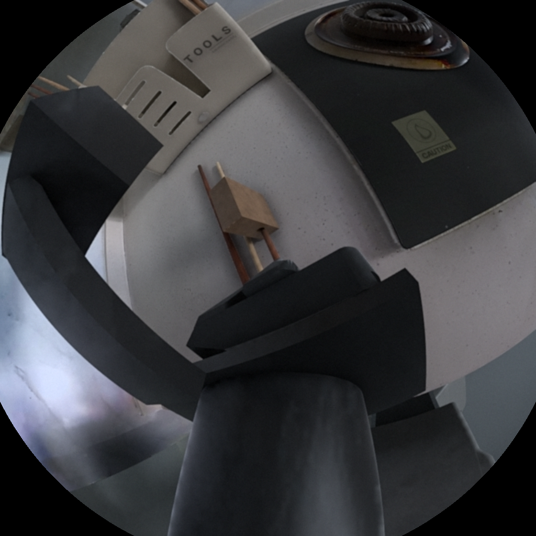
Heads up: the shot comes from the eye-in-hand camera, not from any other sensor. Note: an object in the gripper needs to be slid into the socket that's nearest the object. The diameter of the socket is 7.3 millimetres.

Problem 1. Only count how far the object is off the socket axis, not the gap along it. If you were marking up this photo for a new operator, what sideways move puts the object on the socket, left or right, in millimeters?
Left, 1.9 mm
